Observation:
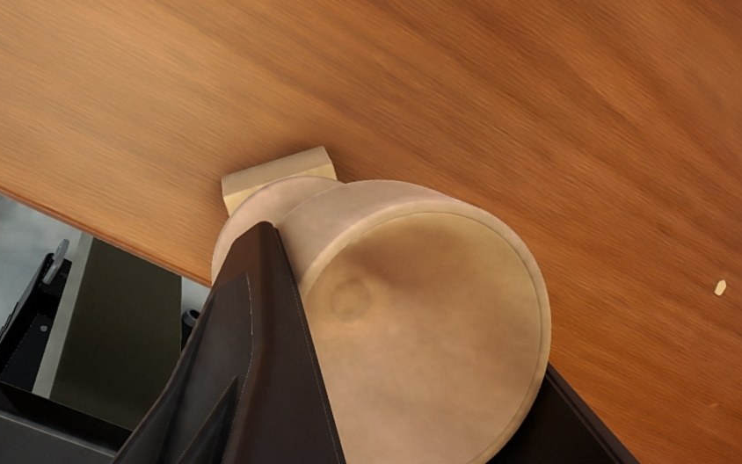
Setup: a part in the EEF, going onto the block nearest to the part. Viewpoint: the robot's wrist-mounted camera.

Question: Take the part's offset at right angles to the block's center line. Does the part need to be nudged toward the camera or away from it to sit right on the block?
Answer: Away from it

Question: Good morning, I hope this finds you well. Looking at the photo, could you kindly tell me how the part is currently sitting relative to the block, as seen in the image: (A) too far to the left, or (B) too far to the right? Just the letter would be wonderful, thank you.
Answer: A

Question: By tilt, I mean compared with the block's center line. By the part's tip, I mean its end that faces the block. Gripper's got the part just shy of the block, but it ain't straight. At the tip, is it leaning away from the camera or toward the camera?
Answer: Away

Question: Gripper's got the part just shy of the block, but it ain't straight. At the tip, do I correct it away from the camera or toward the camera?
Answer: Toward

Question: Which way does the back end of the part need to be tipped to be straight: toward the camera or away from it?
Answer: The back end needs to be tipped away from the camera.

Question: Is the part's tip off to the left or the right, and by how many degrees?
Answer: The left, 14°

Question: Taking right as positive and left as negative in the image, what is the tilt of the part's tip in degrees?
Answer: -14°
